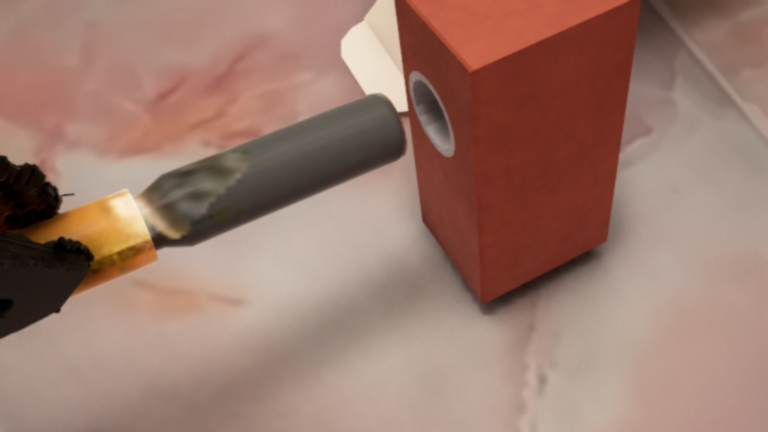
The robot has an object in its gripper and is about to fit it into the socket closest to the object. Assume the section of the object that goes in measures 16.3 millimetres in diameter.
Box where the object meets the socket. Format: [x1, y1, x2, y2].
[170, 0, 530, 360]
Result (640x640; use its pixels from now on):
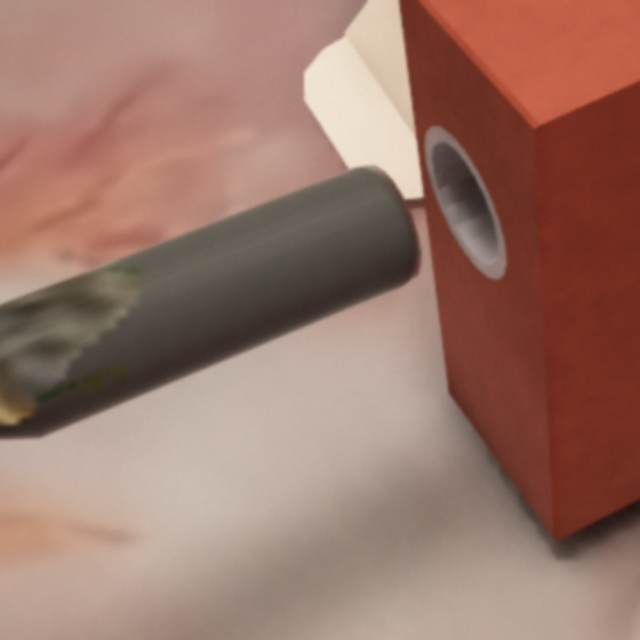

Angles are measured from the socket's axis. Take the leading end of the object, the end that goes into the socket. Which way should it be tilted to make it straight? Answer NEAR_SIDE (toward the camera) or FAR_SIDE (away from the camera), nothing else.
NEAR_SIDE

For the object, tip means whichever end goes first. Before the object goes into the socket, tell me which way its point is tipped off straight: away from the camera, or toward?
Away

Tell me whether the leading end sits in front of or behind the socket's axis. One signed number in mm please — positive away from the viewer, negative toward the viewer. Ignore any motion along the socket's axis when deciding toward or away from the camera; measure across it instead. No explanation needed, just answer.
-3.2

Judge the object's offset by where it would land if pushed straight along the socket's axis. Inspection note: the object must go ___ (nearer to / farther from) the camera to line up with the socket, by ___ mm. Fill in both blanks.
Farther from, 3.2 mm

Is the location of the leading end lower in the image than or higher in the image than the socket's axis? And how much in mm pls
higher, 1.7 mm

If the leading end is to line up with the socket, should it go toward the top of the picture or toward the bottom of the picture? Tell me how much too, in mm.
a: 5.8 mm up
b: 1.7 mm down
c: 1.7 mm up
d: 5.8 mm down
b

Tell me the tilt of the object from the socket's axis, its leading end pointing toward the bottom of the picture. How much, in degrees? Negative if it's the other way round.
2.3
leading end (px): (390, 222)
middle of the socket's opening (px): (464, 203)
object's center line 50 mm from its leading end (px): (23, 369)
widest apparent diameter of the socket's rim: 134 px
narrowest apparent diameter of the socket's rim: 40 px
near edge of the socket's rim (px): (483, 195)
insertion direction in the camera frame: [0.88, -0.42, 0.21]
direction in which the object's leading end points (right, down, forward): [0.87, -0.38, 0.32]
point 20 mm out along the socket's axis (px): (329, 265)
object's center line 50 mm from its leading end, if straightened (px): (27, 386)
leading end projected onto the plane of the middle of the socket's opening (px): (465, 188)
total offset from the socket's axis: 3.6 mm
